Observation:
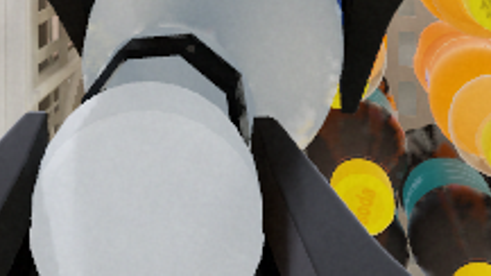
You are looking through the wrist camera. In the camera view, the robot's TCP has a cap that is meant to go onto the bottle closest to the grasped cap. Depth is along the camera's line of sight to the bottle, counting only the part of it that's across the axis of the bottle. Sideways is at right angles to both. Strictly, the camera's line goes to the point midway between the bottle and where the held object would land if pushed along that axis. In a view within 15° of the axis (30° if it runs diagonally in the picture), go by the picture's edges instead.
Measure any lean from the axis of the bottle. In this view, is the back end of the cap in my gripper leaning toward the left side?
No
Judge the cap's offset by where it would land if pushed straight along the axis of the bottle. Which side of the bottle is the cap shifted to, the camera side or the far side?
The far side, 6 mm.
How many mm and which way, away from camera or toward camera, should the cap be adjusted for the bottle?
6 mm toward the camera.
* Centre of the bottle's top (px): (160, 127)
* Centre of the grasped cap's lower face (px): (148, 186)
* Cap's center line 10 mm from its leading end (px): (146, 223)
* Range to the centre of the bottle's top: 11.3 cm
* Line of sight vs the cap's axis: 25°
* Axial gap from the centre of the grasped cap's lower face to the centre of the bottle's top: 4 mm
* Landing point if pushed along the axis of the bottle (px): (155, 173)
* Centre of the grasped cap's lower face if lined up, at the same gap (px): (154, 138)
